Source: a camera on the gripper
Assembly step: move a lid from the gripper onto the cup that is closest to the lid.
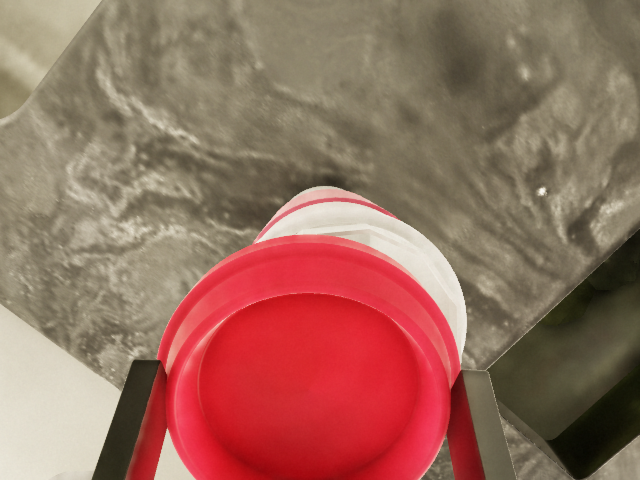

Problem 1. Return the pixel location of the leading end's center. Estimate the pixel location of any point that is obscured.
(309, 369)
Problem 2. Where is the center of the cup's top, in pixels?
(345, 345)
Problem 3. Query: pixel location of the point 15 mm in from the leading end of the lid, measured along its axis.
(308, 397)
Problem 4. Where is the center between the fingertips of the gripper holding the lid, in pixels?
(310, 351)
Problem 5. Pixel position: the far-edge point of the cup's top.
(354, 447)
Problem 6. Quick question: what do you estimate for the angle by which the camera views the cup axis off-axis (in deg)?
27
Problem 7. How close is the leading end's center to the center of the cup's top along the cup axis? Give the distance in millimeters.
8.9 mm
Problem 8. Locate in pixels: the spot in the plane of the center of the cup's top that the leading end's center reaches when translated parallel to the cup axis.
(309, 355)
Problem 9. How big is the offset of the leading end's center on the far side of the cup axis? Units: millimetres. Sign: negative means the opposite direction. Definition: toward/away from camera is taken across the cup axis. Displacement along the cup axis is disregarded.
2.5
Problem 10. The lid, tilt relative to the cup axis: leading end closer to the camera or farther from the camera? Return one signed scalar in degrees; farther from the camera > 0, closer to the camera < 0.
-2
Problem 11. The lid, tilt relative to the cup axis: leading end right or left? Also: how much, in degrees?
1 deg right
